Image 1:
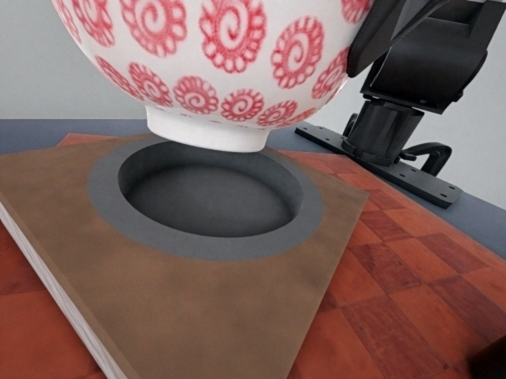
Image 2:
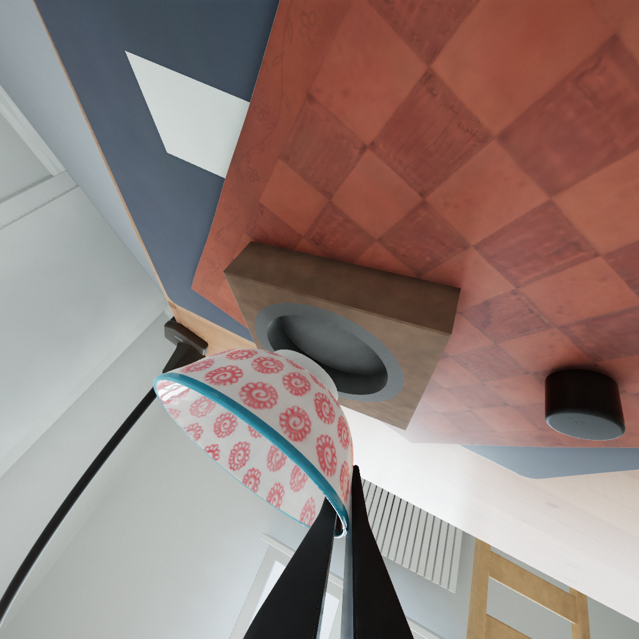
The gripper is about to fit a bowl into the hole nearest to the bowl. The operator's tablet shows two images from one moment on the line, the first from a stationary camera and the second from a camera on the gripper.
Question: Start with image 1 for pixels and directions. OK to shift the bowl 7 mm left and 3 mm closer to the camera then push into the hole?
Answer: Not yet. That move goes the wrong way. Tilt the bowl's back end 11° closer to the camera, pivoting on its leading end. Shift the bowl 7 mm right and 3 mm closer to the camera. Then slide it straight in.
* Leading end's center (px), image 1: (209, 137)
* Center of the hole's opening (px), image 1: (219, 173)
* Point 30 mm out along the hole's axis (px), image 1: (228, 111)
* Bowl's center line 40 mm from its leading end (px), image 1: (223, 34)
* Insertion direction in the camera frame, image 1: [-0.21, 0.83, 0.52]
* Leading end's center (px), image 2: (303, 378)
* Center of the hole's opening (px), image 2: (323, 359)
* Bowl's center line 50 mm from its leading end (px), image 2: (252, 446)
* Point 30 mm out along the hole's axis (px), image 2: (304, 399)
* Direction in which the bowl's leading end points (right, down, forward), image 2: [0.50, -0.59, 0.63]
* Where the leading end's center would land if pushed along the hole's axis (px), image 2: (314, 357)
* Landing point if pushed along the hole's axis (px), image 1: (205, 168)
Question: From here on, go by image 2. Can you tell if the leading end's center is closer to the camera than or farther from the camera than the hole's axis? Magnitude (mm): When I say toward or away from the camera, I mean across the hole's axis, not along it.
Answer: Farther, 4 mm
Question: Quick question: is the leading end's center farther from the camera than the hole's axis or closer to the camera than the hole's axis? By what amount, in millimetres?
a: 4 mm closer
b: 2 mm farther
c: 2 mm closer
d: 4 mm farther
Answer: d
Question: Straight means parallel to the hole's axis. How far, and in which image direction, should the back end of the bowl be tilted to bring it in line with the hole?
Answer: 8° to the right
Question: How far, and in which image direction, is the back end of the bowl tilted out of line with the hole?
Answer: 8° to the left
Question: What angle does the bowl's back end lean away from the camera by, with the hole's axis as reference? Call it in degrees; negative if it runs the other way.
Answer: -7
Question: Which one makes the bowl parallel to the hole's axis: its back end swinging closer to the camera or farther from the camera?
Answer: Farther
